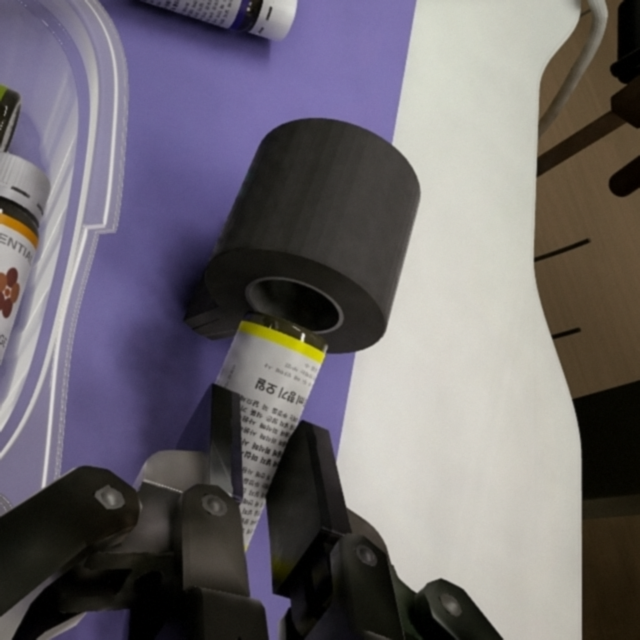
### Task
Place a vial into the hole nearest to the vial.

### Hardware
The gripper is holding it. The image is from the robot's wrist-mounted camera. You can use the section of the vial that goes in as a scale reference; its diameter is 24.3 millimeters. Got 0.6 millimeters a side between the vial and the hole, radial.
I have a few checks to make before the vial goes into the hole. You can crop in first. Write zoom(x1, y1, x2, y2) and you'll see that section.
zoom(210, 240, 430, 460)
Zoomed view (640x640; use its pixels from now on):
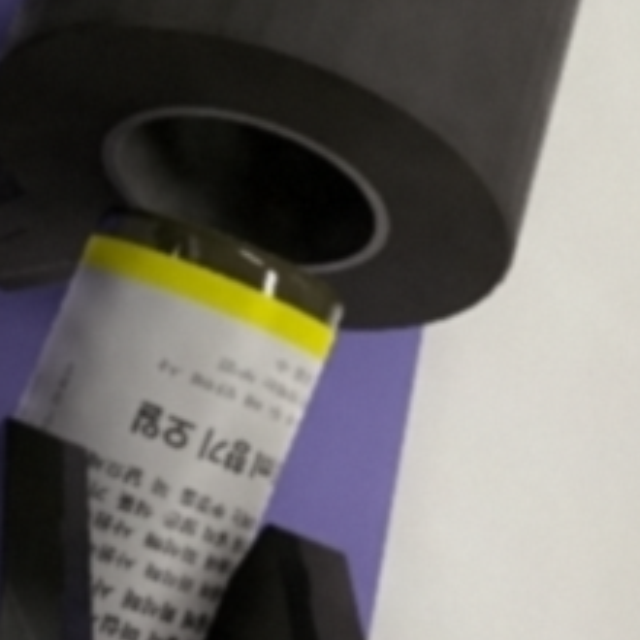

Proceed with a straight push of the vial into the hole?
No. Tilt the vial's tail end 3.0° to the right and 20.0° nearer to the camera, pivoting on its leading end. Then push it straight in.

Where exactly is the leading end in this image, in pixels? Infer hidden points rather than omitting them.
[227, 250]

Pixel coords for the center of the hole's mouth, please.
[244, 194]

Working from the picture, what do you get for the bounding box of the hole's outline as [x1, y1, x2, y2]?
[114, 115, 375, 266]

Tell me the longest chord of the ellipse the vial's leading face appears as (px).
258 px

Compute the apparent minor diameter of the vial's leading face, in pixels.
30 px

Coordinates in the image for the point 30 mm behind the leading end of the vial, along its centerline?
[102, 559]

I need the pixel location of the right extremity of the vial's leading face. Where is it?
[347, 298]

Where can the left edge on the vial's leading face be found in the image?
[107, 201]

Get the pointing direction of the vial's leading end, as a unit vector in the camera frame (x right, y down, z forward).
[0.37, -0.92, 0.14]

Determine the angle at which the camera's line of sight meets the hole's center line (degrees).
61.6°

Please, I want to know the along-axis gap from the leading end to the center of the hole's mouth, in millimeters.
6.1 mm

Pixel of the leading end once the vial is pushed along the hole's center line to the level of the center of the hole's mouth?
[247, 194]

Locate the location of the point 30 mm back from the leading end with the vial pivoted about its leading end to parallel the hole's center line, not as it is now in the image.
[124, 550]
